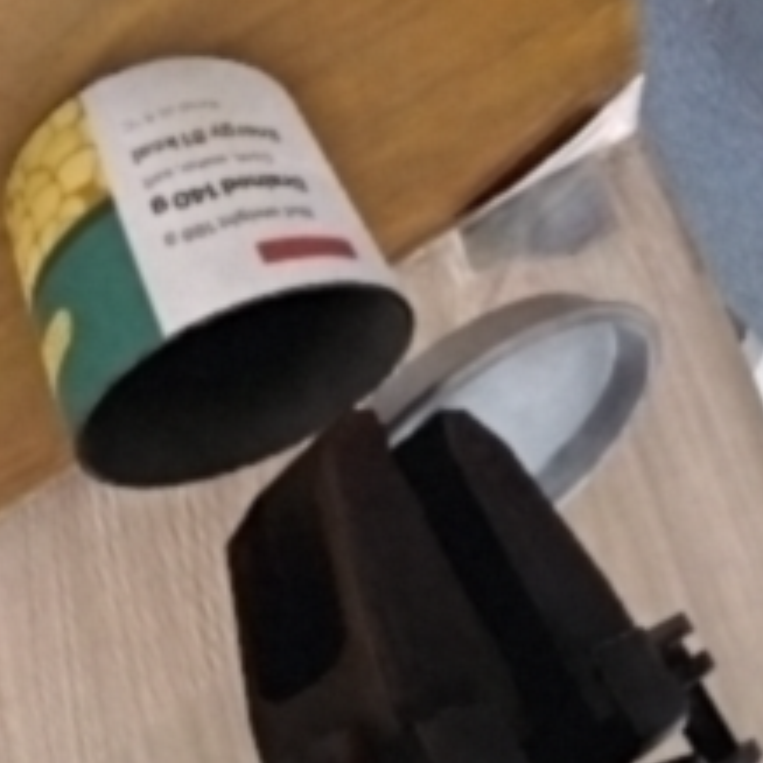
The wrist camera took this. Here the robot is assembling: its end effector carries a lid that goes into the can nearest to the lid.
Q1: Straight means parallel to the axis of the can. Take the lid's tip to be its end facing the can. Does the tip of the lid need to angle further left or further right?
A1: Further right

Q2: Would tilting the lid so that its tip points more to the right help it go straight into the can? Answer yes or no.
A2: yes

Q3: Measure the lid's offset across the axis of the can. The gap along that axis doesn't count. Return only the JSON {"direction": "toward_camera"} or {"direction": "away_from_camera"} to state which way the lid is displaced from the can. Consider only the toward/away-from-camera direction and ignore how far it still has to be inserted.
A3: {"direction": "toward_camera"}

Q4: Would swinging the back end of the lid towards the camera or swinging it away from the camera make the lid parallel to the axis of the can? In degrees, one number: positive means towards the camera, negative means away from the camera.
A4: -12

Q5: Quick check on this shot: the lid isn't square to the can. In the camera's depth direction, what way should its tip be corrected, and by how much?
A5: Toward the camera, 12°
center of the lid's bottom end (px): (472, 434)
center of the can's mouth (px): (250, 399)
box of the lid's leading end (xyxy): [308, 291, 613, 551]
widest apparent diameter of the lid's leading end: 368 px
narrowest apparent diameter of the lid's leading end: 163 px
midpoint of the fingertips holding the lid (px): (353, 462)
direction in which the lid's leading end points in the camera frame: [-0.56, -0.59, 0.58]
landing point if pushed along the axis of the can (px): (400, 313)
